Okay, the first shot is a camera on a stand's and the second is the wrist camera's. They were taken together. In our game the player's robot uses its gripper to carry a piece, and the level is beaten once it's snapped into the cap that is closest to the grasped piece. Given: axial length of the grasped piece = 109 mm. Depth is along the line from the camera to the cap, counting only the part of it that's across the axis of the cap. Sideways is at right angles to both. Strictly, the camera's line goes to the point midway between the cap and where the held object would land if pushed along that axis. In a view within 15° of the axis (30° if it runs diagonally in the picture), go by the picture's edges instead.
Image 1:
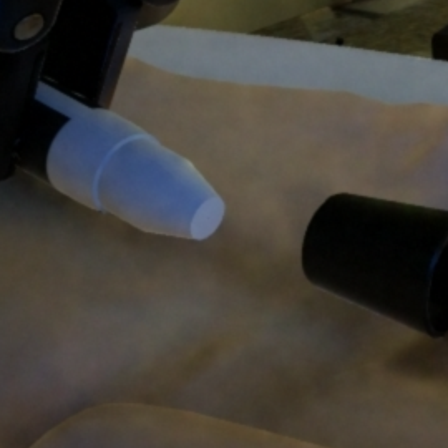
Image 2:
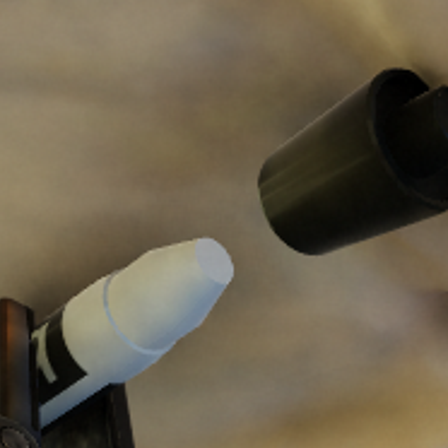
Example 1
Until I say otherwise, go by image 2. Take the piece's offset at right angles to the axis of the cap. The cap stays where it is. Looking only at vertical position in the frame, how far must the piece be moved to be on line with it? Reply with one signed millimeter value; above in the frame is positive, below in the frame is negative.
+2 mm

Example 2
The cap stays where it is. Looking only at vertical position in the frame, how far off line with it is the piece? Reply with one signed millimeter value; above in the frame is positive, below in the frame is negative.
-2 mm

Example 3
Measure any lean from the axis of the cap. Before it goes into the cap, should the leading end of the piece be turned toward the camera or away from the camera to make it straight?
toward

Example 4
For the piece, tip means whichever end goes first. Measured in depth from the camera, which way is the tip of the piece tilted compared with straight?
Away from the camera

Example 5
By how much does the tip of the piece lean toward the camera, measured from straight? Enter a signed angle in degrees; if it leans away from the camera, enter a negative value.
-10.0°

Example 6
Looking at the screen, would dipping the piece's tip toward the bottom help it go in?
Yes

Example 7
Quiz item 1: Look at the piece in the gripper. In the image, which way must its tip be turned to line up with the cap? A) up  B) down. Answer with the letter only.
B

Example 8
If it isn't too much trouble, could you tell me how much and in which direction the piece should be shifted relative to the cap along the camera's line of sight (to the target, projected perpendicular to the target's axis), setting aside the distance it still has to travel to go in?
3 mm toward the camera

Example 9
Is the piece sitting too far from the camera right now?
Yes
